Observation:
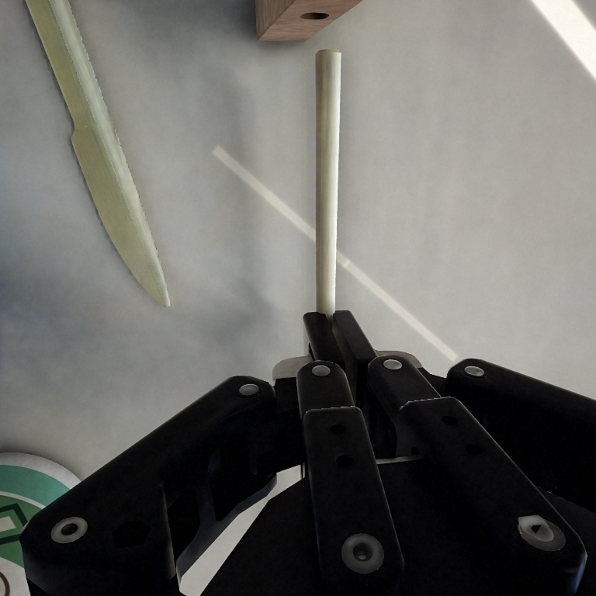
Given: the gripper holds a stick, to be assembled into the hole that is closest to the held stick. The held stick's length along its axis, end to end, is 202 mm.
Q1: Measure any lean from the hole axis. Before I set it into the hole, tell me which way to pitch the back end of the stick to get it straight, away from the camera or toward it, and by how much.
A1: Toward the camera by 4°
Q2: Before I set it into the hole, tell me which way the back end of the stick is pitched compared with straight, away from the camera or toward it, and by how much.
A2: Away from the camera by 4°
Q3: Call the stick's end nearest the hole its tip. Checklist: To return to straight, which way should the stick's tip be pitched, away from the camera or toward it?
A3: The tip should be pitched 4° away from the camera.
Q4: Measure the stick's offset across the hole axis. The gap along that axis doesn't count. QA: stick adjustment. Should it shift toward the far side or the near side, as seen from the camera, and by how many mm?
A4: Near side, 3.7 mm
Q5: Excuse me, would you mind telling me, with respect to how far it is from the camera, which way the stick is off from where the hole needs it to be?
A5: Too far from the camera
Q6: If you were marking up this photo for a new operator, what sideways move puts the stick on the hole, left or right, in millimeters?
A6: Left, 3.6 mm
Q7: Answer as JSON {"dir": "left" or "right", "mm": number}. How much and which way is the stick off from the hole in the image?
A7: {"dir": "right", "mm": 3.6}
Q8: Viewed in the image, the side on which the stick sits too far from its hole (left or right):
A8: Right
